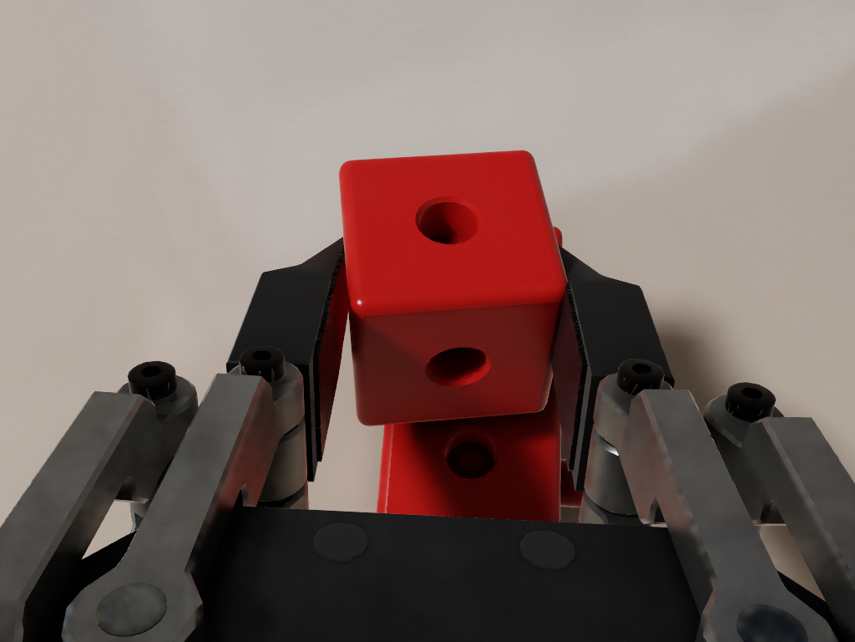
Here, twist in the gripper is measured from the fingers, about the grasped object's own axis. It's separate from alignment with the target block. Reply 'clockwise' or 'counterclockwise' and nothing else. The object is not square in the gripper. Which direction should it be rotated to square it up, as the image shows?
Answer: clockwise
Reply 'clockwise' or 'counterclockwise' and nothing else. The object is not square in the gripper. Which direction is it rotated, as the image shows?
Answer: counterclockwise
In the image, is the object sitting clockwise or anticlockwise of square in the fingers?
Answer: anticlockwise
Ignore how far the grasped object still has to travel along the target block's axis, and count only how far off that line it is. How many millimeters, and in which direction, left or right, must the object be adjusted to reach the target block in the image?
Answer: 7 mm, right
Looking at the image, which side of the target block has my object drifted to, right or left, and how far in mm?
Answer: Left, 7 mm
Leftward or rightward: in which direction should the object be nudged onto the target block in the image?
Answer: Rightward
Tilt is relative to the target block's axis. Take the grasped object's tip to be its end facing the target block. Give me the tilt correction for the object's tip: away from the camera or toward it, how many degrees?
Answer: Away from the camera, 14.4°
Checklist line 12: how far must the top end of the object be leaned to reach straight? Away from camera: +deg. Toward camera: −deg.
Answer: -14.4°
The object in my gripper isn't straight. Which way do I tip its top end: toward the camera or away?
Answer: Toward the camera.
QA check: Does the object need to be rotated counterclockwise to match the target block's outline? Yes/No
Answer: No
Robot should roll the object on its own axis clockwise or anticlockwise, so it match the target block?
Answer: clockwise
